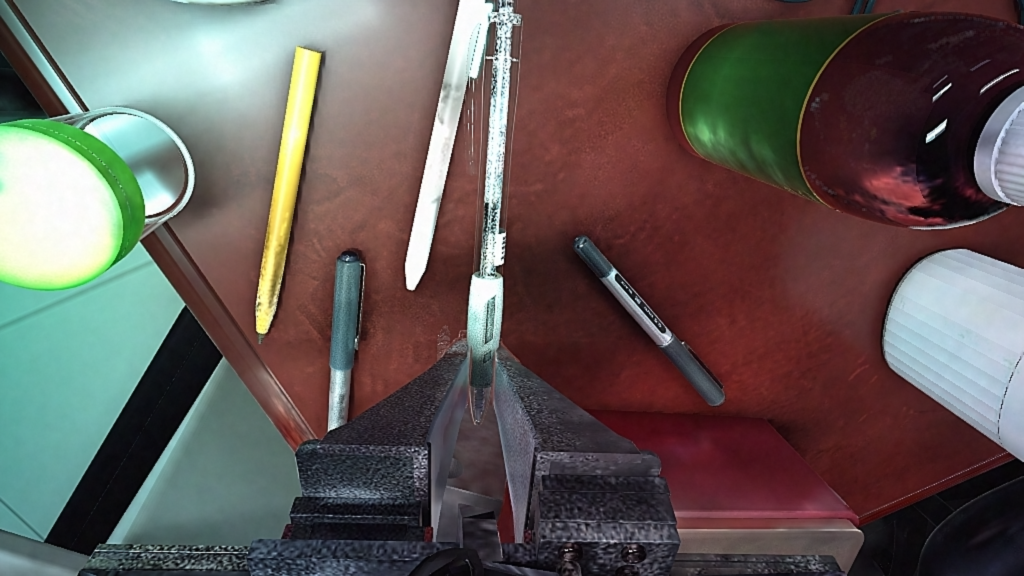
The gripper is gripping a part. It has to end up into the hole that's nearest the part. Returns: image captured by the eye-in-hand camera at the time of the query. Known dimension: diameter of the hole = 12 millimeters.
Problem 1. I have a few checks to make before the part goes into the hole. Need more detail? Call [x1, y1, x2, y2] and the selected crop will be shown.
[330, 260, 570, 500]
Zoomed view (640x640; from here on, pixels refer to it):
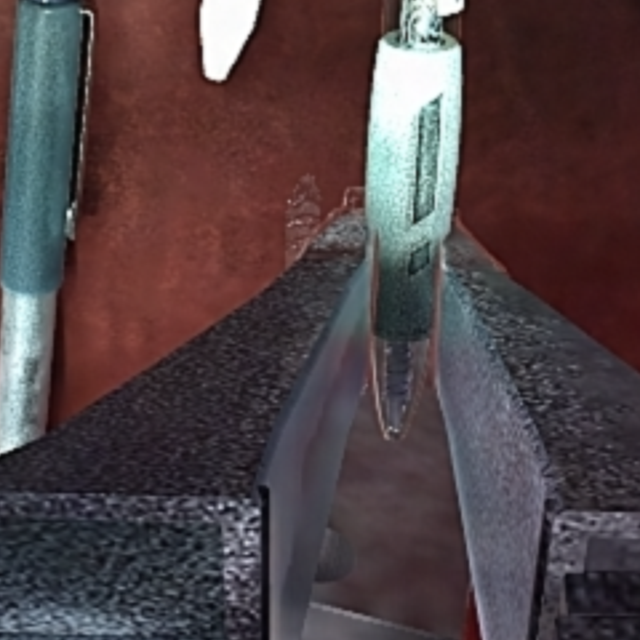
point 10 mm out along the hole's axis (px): (328, 494)
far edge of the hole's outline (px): (321, 526)
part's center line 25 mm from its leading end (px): (404, 269)

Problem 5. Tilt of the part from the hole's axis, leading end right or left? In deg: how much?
9° right

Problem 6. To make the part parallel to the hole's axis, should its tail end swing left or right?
right
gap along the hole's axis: 22.0 mm

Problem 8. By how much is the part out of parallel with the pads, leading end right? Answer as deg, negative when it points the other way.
-1
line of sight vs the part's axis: 57°
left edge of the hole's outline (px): (272, 542)
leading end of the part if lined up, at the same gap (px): (345, 421)
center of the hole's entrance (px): (314, 552)

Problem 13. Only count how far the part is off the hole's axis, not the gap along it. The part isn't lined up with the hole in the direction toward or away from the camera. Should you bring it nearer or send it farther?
Farther
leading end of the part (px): (393, 436)
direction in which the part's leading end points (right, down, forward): [-0.08, 0.94, 0.34]
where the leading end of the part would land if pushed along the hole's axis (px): (360, 568)
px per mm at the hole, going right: 7.2
